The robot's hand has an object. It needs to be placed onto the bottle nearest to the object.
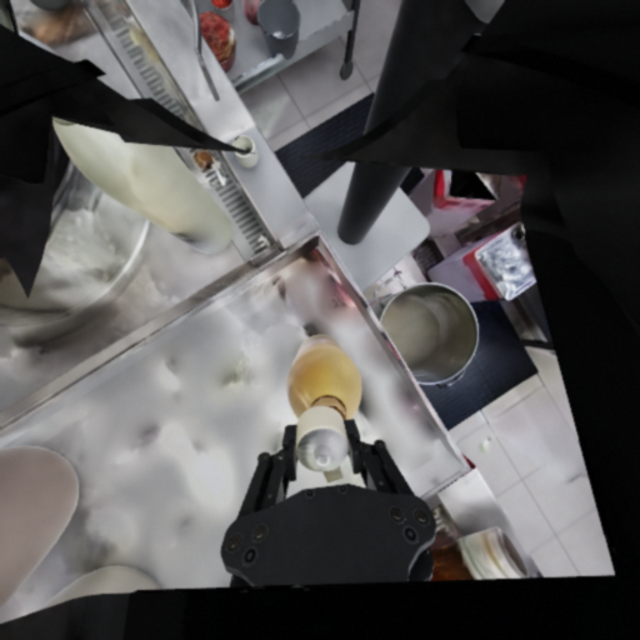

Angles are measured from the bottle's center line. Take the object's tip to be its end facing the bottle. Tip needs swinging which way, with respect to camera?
Away from the camera.
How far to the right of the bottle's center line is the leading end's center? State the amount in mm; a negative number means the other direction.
-7
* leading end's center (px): [320, 425]
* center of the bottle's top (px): [328, 422]
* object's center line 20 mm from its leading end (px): [322, 446]
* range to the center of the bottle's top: 18.5 cm
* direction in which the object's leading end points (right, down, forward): [-0.05, -0.21, 0.98]
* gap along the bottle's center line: 5 mm
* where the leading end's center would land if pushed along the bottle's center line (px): [320, 422]
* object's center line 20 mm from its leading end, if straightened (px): [321, 441]
